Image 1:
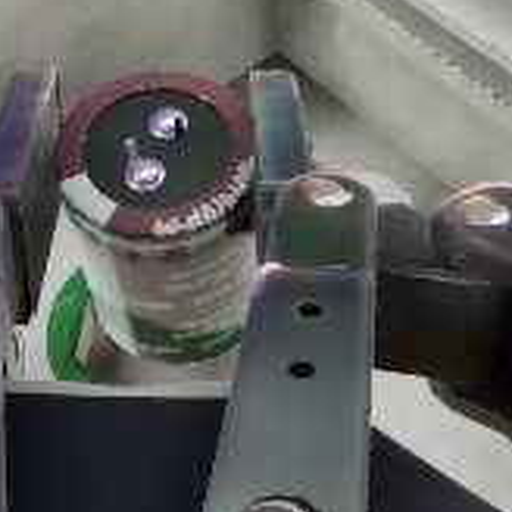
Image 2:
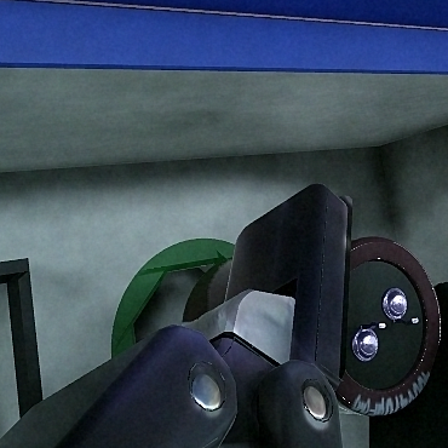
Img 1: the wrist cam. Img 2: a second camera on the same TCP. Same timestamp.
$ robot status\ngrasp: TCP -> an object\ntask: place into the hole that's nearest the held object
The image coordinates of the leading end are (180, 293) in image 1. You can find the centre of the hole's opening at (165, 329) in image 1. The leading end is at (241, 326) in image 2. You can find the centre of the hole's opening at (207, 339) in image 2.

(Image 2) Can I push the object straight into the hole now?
No. Swing the object's back end 2° toward the top of the picture, pivoting on its leading end. Move the object 2.0 mm toward the bottom of the picture and 4.9 mm nearer to the camera. Then push it straight in.
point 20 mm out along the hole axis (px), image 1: (154, 275)
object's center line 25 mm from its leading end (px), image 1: (168, 221)
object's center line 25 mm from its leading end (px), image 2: (310, 325)
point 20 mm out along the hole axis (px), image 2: (258, 335)
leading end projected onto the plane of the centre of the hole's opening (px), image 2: (226, 328)
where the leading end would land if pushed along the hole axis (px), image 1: (182, 310)
